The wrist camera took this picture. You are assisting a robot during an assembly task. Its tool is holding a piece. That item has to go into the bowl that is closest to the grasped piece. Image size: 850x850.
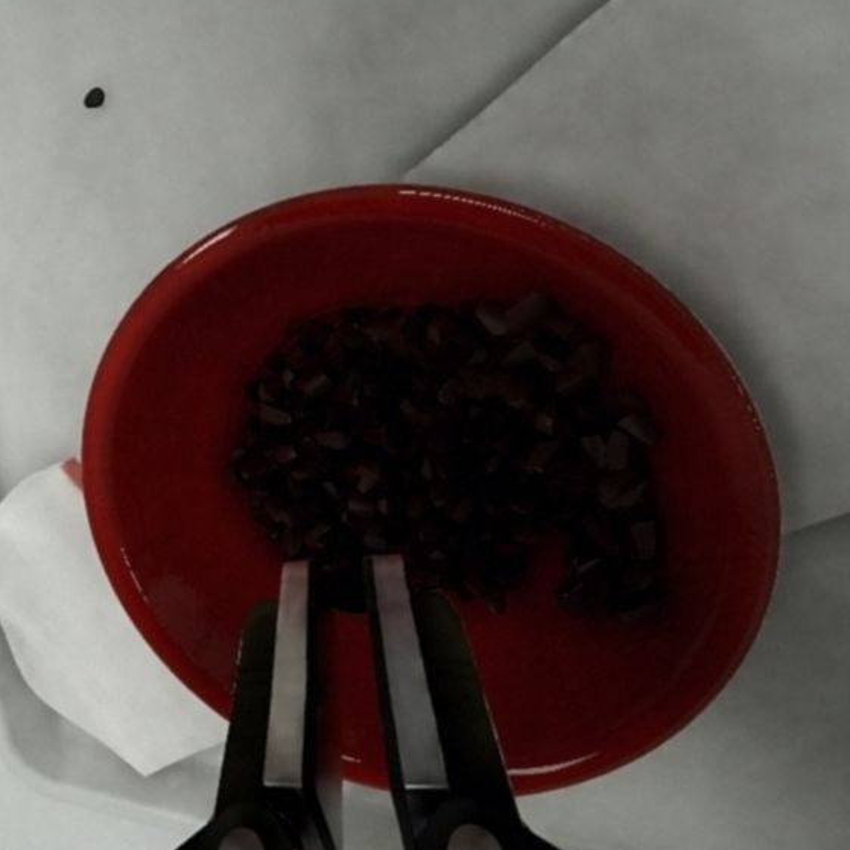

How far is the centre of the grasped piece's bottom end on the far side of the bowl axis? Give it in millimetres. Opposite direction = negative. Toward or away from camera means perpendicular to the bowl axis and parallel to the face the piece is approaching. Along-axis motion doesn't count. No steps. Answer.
-10.2
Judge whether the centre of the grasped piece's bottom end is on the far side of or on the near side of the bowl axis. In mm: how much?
10.2 mm to the near side
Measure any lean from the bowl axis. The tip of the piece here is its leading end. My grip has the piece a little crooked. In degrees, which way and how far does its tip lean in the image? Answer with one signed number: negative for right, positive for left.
10°
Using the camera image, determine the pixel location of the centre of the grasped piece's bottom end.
(349, 584)
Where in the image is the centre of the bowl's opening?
(370, 537)
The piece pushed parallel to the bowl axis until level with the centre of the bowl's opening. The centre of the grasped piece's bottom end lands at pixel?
(372, 499)
